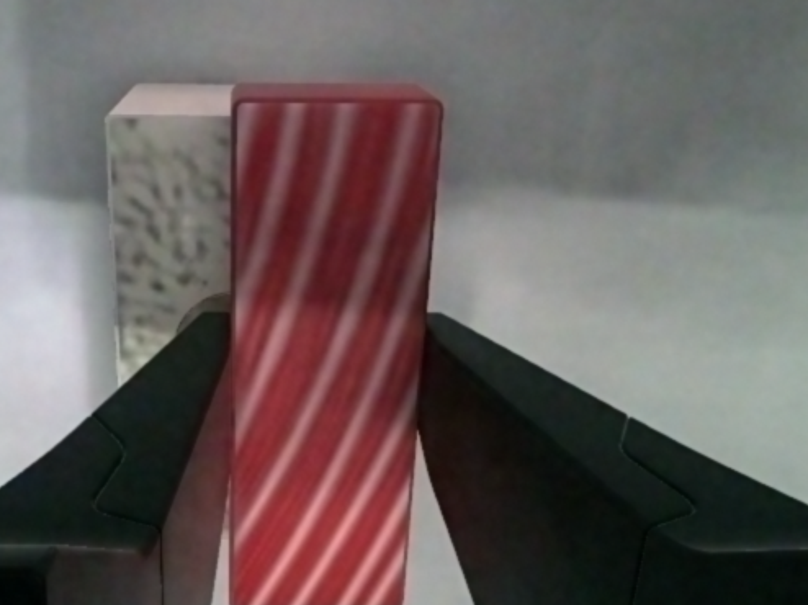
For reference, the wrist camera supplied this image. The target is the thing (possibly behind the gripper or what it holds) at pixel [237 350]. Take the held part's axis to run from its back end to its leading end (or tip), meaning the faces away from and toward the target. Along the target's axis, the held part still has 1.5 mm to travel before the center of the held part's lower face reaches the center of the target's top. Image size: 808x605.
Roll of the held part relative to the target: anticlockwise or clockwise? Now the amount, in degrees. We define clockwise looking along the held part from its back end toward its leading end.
0°
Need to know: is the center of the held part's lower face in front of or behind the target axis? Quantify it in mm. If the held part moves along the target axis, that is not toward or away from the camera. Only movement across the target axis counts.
in front, 2.4 mm
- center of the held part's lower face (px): (317, 340)
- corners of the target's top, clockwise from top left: (102, 113), (376, 117), (352, 550), (123, 543)
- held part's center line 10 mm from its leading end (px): (325, 379)
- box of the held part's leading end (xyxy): [228, 80, 423, 556]
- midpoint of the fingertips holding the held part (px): (307, 348)
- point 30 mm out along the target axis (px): (225, 494)
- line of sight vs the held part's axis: 30°
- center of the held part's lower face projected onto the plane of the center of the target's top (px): (316, 335)
